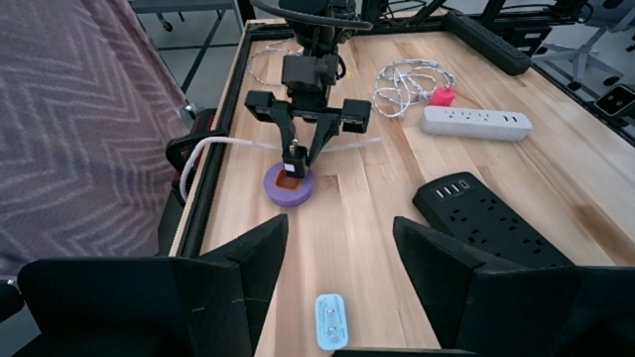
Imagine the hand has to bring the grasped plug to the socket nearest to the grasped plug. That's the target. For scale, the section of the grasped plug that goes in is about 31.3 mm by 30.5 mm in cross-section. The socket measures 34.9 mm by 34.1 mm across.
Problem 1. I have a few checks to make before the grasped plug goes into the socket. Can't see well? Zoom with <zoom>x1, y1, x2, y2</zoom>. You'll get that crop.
<zoom>240, 120, 340, 220</zoom>
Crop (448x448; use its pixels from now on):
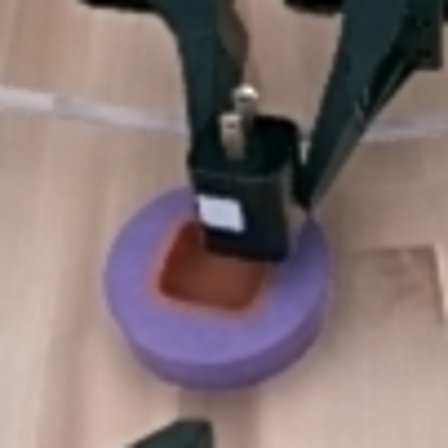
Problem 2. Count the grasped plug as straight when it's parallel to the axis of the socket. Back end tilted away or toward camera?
away
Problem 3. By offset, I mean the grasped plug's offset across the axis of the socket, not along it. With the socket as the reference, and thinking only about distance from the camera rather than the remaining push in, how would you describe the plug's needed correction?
Closer to the camera
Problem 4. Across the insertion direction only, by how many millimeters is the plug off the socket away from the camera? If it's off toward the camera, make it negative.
+5.7 mm
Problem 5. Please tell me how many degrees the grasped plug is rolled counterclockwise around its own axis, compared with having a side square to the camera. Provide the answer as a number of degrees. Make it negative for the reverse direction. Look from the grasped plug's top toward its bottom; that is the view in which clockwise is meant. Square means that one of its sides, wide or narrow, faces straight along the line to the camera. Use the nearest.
-22.8
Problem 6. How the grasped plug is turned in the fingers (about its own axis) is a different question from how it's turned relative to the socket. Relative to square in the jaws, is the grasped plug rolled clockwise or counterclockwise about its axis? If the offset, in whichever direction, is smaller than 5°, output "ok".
ok
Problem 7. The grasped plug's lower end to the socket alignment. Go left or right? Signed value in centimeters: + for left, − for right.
1.53
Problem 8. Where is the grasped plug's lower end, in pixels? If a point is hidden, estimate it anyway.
[255, 228]
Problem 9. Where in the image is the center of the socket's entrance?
[216, 263]
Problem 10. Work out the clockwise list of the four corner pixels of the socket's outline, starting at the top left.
[184, 216], [279, 234], [250, 315], [150, 294]
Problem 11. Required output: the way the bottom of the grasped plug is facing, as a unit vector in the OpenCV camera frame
[0.03, 0.66, 0.75]
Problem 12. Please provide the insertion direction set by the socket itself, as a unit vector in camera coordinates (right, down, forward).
[0.02, 0.58, 0.82]
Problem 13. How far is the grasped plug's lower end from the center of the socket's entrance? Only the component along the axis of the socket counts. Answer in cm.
Can't tell exactly at this size: roughly 0.00 to 1.20 cm. A closer look would settle it.
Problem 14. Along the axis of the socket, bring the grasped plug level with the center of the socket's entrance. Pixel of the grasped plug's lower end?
[257, 242]
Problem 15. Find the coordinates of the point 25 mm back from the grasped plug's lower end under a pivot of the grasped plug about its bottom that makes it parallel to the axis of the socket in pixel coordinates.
[247, 180]
